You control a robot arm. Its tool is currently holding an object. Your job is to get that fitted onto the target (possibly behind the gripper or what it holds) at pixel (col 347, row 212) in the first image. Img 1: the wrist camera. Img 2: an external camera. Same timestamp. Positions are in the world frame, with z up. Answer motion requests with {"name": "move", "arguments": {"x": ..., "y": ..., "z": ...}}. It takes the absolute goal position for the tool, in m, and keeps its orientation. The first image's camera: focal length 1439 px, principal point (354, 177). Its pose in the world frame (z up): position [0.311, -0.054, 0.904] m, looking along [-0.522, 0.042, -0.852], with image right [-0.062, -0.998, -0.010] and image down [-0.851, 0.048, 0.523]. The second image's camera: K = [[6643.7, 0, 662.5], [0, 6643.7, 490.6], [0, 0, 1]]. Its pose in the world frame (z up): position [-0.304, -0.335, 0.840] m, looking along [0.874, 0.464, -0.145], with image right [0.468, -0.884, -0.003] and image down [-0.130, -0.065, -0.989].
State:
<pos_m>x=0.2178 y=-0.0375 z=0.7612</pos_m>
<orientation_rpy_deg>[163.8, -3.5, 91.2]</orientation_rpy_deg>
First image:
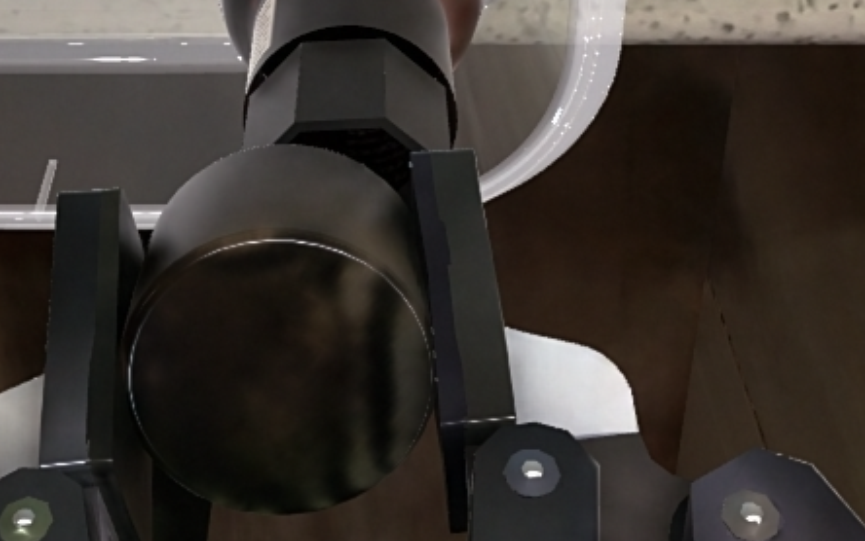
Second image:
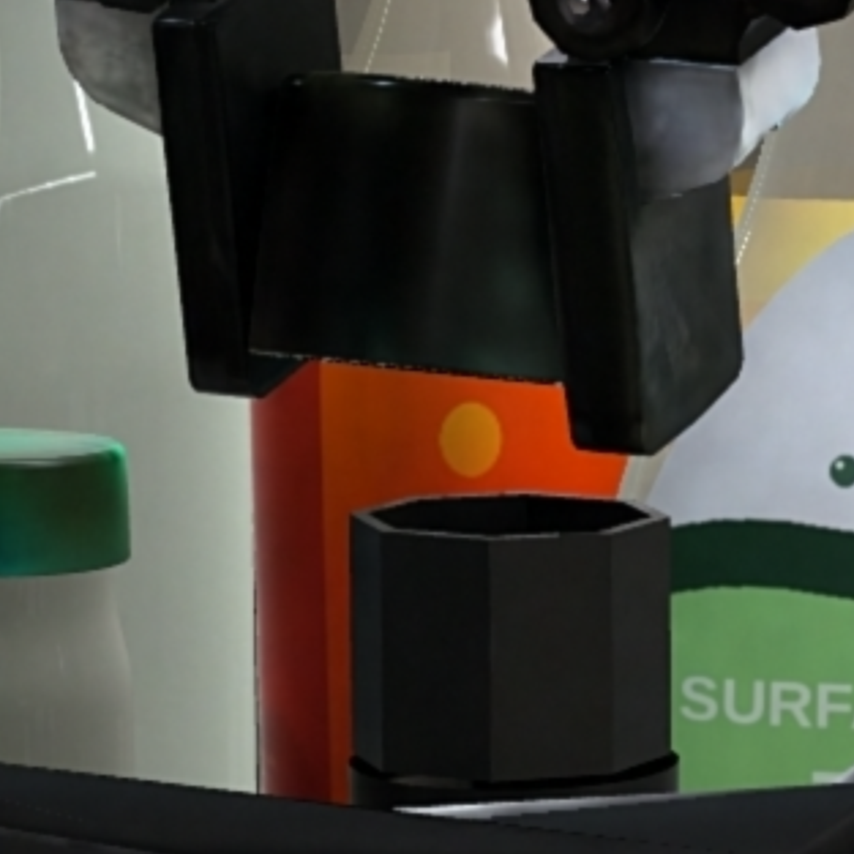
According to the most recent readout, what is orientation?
[163.8, -3.5, 91.2]
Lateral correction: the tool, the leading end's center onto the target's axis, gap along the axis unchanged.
{"name": "move", "arguments": {"x": 0.2186, "y": -0.0446, "z": 0.7612}}
